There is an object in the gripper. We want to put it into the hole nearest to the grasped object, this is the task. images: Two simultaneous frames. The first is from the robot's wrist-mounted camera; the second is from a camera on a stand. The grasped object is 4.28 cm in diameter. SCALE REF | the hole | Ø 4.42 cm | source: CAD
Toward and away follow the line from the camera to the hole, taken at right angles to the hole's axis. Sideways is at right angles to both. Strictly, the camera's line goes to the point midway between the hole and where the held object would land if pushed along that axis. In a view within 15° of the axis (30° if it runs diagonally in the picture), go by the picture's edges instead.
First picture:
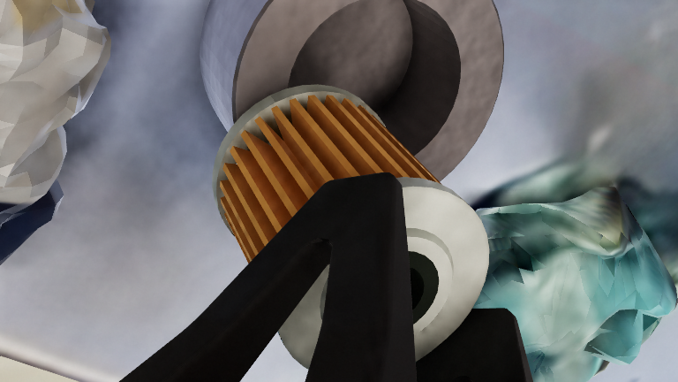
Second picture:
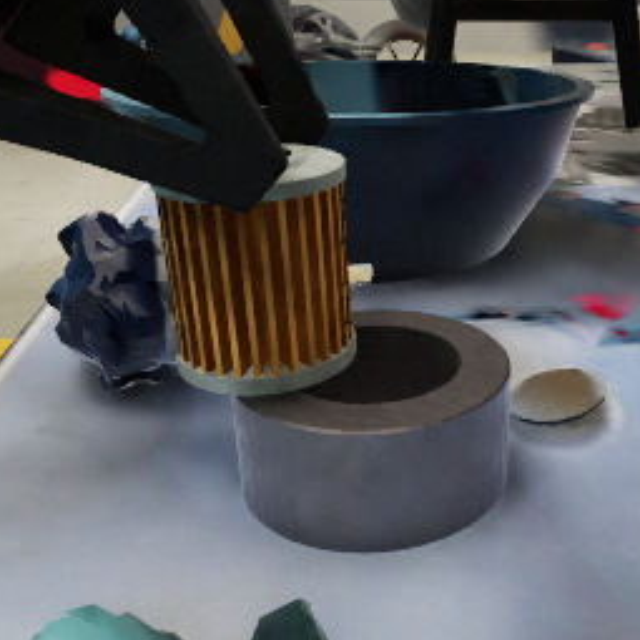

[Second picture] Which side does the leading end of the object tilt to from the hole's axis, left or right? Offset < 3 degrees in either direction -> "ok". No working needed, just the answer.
ok
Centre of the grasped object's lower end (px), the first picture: (302, 171)
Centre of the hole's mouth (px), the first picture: (376, 89)
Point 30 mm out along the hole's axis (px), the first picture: (437, 143)
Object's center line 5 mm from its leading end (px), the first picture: (309, 181)
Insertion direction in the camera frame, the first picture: [-0.37, -0.47, 0.80]
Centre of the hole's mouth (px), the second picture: (372, 360)
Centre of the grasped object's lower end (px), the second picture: (269, 353)
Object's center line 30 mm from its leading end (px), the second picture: (256, 237)
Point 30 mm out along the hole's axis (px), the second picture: (368, 246)
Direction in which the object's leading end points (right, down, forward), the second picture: [0.00, 0.93, 0.38]
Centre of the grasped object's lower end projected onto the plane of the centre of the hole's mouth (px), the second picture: (269, 361)
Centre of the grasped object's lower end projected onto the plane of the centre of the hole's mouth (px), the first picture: (299, 167)
